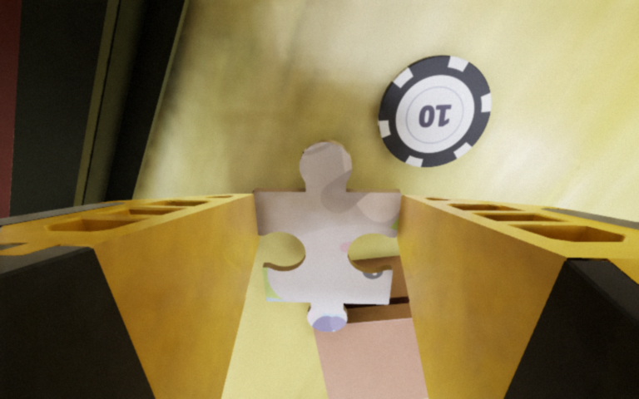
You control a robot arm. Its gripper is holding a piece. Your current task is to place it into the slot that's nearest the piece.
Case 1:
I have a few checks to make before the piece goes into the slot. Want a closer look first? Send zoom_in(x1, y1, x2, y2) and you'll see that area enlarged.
zoom_in(130, 29, 500, 399)
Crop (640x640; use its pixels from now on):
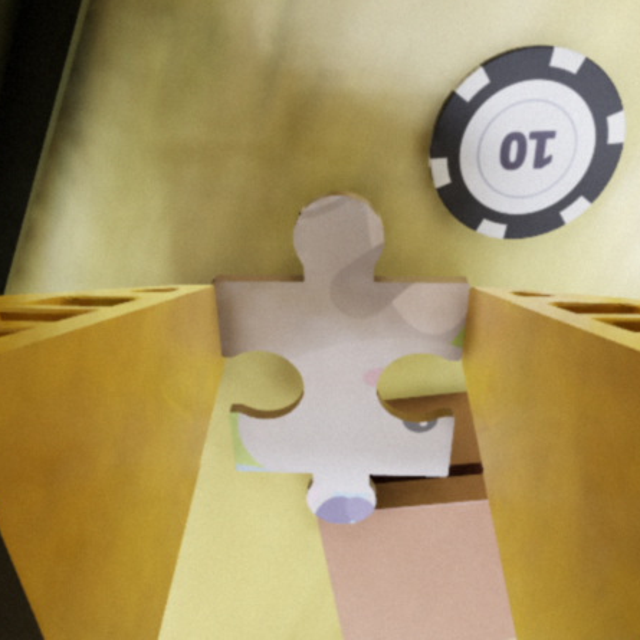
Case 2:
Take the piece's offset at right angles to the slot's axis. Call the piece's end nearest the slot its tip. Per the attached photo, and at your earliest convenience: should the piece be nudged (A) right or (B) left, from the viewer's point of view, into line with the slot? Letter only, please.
A
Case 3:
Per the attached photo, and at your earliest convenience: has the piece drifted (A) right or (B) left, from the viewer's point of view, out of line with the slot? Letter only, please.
B
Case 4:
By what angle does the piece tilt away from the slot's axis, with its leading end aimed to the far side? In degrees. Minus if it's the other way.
0.0
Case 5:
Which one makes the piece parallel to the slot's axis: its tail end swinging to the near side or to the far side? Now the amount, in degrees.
0.0 deg
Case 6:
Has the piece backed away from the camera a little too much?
No
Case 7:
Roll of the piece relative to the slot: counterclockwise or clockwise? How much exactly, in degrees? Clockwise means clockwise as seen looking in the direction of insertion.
2.3 deg clockwise
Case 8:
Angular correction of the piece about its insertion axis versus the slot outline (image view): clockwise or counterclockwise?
counterclockwise
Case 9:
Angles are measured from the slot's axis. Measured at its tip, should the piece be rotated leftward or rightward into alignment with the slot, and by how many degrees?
Rightward, 7.0°
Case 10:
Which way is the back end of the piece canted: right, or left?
It's canted right.
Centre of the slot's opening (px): [446, 471]
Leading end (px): [341, 519]
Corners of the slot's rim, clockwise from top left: [353, 474], [539, 456], [544, 468], [354, 485]
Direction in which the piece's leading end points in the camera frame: [0.02, 0.88, 0.47]
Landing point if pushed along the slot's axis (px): [342, 525]
